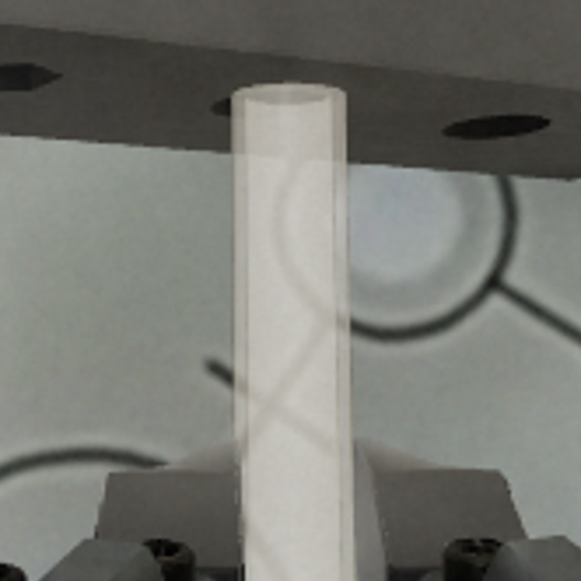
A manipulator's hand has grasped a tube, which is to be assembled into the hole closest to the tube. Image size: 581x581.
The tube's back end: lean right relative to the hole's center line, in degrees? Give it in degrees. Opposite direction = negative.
-3
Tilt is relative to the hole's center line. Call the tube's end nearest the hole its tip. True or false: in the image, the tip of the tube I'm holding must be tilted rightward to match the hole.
False
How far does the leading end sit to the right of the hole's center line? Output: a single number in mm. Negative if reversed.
+2.3
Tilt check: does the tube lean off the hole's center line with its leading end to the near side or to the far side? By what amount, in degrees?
Near side, 1°
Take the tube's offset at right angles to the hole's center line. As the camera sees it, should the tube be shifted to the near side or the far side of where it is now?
the far side
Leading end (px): [288, 95]
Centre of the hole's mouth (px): [269, 105]
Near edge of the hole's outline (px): [267, 91]
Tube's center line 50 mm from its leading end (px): [294, 558]
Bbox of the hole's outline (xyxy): [210, 91, 327, 118]
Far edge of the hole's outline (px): [270, 117]
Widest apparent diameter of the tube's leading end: 114 px
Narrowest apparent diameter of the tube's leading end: 23 px
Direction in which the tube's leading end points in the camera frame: [-0.01, -0.95, 0.32]
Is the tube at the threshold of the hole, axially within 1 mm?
Yes
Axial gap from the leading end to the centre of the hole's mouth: 0.5 mm
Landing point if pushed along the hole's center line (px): [288, 91]
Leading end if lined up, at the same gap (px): [269, 109]
